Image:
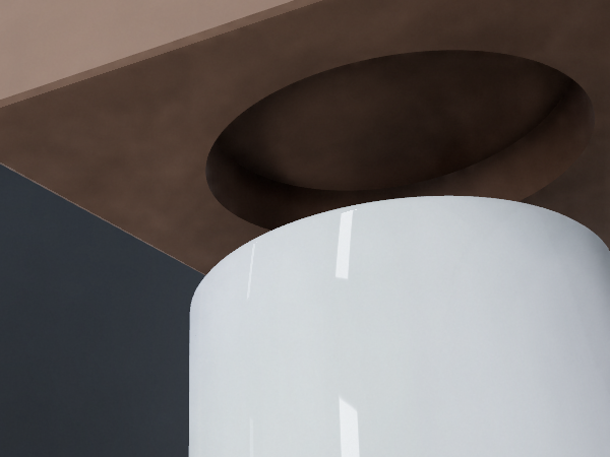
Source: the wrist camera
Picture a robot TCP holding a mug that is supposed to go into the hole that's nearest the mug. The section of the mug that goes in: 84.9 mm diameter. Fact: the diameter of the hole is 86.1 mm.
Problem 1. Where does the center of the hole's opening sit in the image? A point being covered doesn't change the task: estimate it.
(392,171)
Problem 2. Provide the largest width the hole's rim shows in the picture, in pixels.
392 px
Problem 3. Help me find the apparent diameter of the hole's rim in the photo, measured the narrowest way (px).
180 px
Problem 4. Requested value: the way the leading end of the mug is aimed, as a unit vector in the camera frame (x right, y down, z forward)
[-0.04, -0.83, 0.56]
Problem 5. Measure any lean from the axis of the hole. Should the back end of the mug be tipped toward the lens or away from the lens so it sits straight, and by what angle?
Away from the lens, 11°
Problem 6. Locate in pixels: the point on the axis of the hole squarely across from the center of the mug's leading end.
(412,309)
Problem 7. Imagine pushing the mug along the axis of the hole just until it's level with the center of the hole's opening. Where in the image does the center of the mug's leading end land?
(375,173)
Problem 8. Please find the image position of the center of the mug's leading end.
(393,311)
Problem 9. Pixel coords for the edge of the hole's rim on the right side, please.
(589,142)
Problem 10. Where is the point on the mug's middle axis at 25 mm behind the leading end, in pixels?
(412,433)
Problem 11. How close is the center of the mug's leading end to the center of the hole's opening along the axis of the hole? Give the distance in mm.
33 mm
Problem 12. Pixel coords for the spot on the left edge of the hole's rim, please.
(215,198)
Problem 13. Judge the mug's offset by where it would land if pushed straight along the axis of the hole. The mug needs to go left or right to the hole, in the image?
Right
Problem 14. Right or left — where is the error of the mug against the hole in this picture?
Left
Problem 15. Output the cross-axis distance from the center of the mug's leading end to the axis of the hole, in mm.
4 mm
